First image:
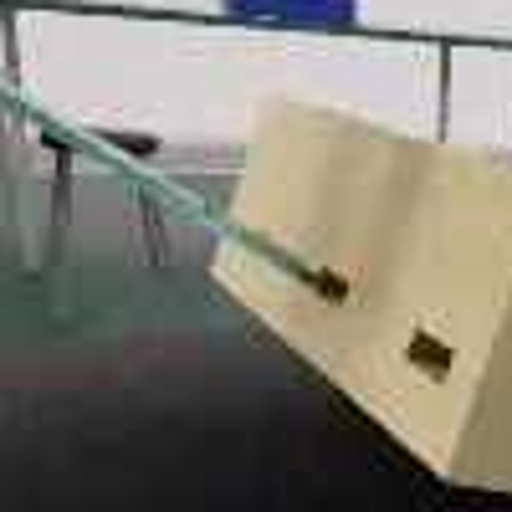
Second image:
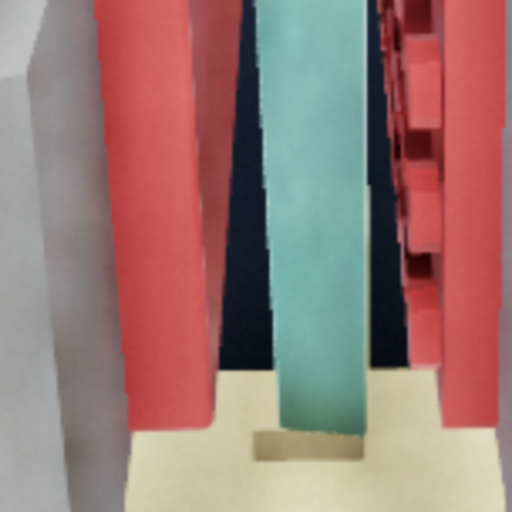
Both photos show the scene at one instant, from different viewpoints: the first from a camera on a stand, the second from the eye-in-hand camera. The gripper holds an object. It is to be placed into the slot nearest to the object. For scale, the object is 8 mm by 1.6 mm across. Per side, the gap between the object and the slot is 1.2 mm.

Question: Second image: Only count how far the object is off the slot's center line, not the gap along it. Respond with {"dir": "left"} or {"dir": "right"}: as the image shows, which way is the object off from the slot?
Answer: {"dir": "right"}

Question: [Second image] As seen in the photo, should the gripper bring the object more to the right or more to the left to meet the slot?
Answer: It should bring it more to the left.

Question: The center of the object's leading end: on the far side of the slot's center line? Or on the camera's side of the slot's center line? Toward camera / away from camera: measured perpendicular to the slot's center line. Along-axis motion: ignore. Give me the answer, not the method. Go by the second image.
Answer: camera's side

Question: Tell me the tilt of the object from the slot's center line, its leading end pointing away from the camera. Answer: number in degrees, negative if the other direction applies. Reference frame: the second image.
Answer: 15

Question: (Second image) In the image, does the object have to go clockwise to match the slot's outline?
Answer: No.
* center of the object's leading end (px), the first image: [309, 275]
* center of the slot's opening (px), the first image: [331, 288]
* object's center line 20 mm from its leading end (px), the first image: [170, 192]
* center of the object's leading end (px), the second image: [323, 426]
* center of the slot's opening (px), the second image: [307, 444]
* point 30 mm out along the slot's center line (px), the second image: [297, 167]
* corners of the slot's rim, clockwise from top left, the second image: [252, 429], [364, 429], [364, 460], [249, 461]
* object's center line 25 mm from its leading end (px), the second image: [318, 247]
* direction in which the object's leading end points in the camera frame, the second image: [0.02, 0.80, 0.60]
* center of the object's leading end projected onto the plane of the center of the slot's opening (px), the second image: [324, 450]
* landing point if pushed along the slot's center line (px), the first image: [328, 280]

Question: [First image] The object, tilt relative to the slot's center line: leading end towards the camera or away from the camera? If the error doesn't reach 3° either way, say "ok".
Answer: ok

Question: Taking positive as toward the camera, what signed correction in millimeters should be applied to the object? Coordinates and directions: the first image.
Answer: +1.4 mm

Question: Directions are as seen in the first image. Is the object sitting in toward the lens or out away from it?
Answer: out
